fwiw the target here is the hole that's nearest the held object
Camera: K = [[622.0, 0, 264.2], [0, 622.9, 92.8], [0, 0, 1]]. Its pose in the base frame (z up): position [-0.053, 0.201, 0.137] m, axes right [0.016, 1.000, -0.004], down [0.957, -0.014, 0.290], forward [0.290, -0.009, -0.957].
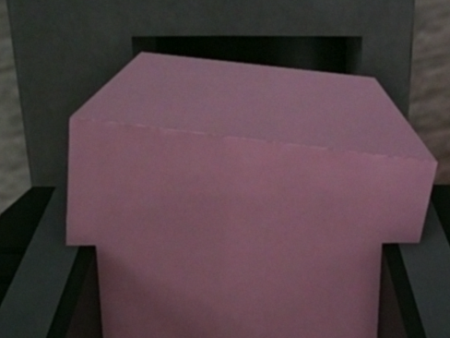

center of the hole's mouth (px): (250, 145)
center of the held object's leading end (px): (247, 176)
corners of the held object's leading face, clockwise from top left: (141, 51), (377, 76), (343, 288), (127, 268)
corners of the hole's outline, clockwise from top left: (131, 36), (365, 33), (358, 243), (147, 246)
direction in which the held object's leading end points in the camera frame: [-0.01, -0.26, 0.97]
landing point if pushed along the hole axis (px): (249, 154)
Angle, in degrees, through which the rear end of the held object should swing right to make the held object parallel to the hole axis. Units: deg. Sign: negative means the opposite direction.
-1
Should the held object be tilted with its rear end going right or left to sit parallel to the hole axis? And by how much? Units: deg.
1° left
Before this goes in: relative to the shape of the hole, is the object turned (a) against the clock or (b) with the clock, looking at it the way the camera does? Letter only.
b
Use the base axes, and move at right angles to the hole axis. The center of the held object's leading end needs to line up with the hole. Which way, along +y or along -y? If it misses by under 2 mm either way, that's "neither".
neither
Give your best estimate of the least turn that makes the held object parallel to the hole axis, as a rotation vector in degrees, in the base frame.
[1, 2, 0]
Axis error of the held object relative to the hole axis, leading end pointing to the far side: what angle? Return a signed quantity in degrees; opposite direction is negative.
2
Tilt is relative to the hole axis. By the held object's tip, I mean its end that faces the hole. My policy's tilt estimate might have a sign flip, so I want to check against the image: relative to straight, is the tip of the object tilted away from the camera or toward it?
The tip is tilted away from the camera.
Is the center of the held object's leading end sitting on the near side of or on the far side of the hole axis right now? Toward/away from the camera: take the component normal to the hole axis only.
far side
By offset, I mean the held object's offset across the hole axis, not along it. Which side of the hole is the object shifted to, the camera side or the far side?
The far side, 1.6 mm.
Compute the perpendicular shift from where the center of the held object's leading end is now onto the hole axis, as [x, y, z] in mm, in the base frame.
[-1.6, 0.3, 0.0]
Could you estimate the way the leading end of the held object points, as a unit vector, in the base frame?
[0.03, -0.02, -1.00]
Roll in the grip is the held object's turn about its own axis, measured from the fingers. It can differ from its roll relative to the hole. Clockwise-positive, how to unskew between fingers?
-6°
